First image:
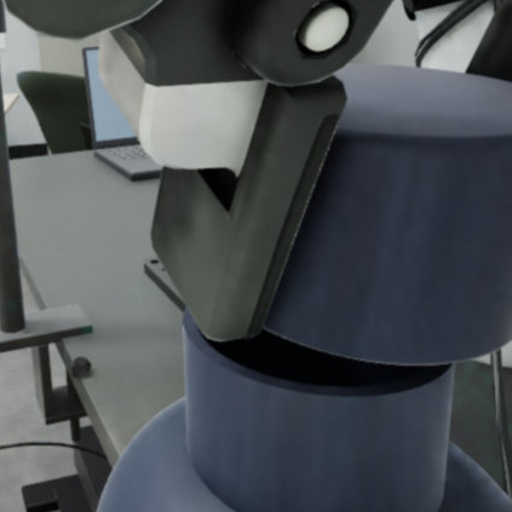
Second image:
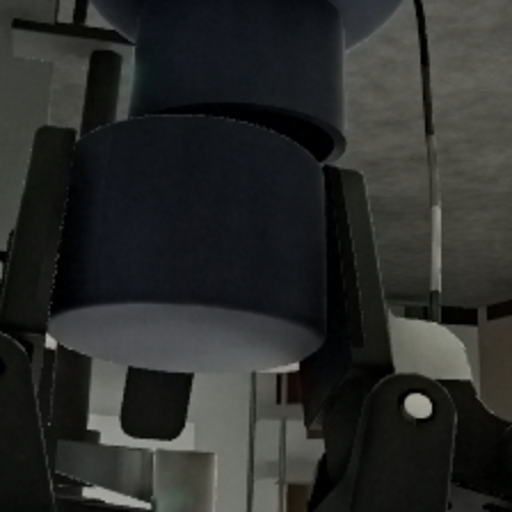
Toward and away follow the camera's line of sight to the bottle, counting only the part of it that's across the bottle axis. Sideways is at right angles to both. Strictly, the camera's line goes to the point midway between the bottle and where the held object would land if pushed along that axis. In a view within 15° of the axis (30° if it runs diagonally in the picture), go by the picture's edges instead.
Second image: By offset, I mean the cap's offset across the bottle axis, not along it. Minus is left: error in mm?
-6.7 mm
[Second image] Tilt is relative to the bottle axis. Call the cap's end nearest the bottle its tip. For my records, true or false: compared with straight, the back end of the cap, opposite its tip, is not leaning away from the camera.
True
